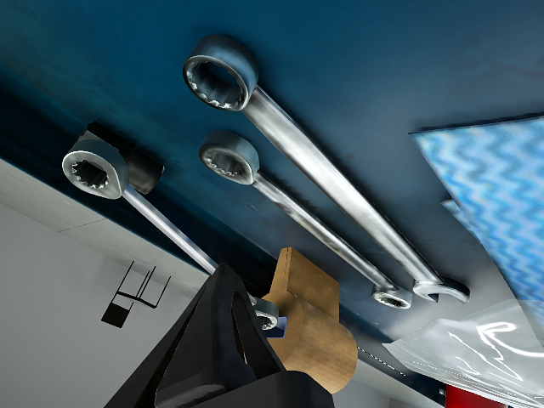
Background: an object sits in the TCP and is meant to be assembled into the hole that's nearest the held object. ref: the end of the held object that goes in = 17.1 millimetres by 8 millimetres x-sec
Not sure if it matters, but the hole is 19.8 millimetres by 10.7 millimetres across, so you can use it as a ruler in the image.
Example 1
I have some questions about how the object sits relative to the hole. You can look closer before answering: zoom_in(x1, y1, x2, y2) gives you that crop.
zoom_in(220, 280, 320, 380)
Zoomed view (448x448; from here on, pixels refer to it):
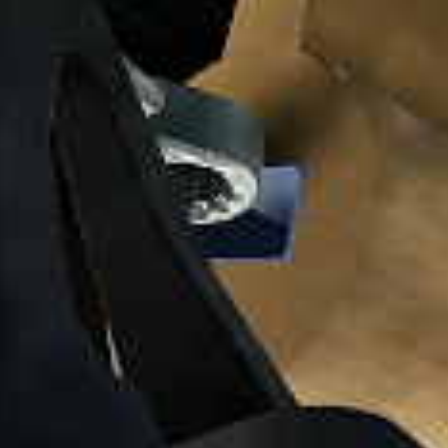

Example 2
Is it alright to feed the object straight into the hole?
Not yet. Tilt the object's rear end 9° down in the image and 2° away from the camera, pivoting on its leading end. Twist it 14° clockwise, as seen from its rear end. Shift the object 2.1 mm down in the image. Then guide it straight in.

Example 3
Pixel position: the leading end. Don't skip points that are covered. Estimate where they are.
(228, 191)

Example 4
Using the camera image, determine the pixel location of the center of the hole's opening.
(228, 213)

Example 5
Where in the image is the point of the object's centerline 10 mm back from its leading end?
(181, 151)

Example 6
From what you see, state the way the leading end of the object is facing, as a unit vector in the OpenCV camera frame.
[0.54, 0.65, 0.54]

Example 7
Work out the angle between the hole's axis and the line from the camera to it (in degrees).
45

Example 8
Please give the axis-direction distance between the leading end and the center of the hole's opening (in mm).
2.3

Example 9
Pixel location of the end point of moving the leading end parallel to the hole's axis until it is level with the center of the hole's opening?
(240, 198)
